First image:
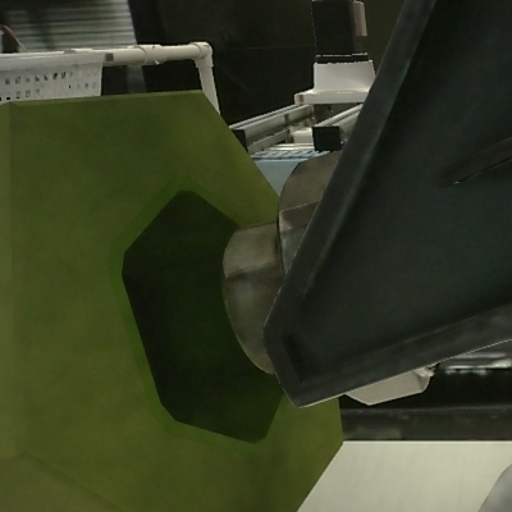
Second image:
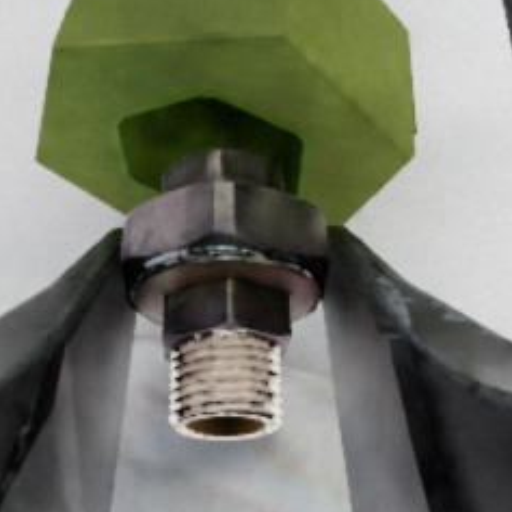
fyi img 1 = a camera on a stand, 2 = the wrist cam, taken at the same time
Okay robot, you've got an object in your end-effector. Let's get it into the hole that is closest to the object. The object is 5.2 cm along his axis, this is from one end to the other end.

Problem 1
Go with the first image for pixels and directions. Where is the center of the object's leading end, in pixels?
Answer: [257, 306]
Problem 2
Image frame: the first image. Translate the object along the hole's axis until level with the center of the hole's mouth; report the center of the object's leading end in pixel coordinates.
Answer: [235, 311]
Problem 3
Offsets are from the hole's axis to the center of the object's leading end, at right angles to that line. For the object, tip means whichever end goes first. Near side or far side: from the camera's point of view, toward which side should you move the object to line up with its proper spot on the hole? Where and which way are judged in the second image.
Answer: Far side
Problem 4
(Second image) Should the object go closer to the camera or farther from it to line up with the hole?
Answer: Farther
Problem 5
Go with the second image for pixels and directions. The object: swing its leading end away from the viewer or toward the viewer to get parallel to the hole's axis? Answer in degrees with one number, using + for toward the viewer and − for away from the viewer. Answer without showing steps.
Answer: 1.4
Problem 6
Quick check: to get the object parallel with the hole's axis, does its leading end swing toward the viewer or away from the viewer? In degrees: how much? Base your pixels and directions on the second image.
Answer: Toward, 1.4°
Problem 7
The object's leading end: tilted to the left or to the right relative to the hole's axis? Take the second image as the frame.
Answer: Left
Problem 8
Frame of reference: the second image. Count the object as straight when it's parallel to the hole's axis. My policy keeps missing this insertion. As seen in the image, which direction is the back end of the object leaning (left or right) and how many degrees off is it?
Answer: Right, 7.8 degrees
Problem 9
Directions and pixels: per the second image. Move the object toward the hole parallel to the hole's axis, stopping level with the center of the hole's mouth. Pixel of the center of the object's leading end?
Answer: [227, 161]
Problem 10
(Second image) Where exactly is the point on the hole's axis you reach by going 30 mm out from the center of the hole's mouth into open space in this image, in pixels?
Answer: [189, 284]
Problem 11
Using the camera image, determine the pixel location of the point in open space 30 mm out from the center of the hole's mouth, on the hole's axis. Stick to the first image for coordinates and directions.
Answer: [380, 277]
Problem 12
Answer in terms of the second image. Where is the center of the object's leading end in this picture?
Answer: [225, 178]
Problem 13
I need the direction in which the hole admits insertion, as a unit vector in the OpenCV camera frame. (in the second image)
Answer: [0.12, -0.78, 0.61]
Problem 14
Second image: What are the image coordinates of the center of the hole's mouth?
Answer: [211, 160]
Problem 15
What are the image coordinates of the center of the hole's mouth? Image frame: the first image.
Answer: [223, 317]
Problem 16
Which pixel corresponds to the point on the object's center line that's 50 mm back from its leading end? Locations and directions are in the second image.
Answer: [225, 417]
